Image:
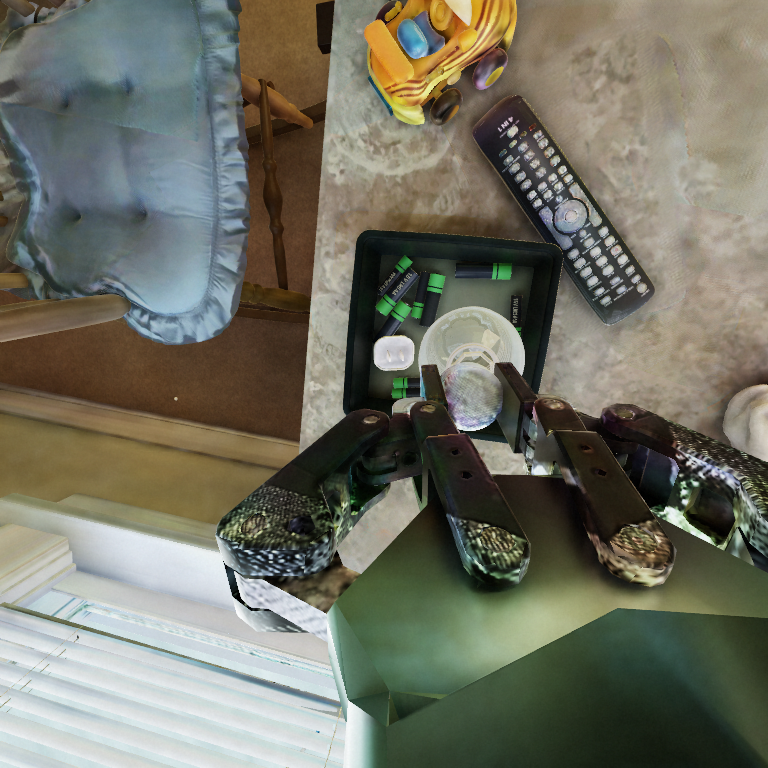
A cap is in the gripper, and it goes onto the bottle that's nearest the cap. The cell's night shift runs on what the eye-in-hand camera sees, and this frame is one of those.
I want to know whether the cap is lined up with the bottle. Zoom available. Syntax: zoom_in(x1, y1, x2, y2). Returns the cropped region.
zoom_in(370, 330, 500, 460)
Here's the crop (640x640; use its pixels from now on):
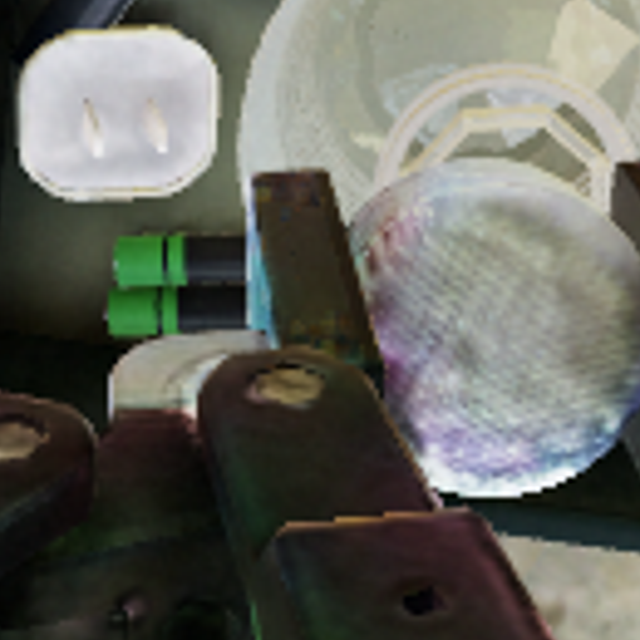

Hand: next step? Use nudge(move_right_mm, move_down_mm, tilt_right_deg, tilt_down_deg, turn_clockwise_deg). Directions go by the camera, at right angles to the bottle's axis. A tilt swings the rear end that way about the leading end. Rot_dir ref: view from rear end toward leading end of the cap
nudge(4.2, -3.0, -10, -2, 0)

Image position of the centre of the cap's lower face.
(473, 312)

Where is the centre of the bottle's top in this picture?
(510, 214)

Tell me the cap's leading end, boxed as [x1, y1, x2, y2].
[315, 157, 631, 462]

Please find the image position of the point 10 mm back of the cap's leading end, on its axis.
(497, 343)

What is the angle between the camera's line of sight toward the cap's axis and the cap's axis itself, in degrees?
18°

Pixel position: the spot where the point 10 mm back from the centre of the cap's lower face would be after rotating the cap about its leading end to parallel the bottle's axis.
(475, 339)

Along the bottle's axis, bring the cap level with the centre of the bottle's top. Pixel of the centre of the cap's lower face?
(466, 242)

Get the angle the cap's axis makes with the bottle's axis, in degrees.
10°
